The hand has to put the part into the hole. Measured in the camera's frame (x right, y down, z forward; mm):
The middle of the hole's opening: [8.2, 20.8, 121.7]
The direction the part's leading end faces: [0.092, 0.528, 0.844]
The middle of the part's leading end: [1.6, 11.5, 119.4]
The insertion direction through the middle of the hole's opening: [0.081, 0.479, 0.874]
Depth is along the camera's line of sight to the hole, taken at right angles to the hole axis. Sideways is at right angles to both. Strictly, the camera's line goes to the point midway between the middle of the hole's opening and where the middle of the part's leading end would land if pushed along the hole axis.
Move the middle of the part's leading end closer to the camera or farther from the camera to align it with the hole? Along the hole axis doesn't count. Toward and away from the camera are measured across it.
Closer

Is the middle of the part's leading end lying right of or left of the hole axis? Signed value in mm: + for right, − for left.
-5

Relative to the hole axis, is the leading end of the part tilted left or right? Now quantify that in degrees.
0°

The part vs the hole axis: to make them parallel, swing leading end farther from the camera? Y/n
Yes
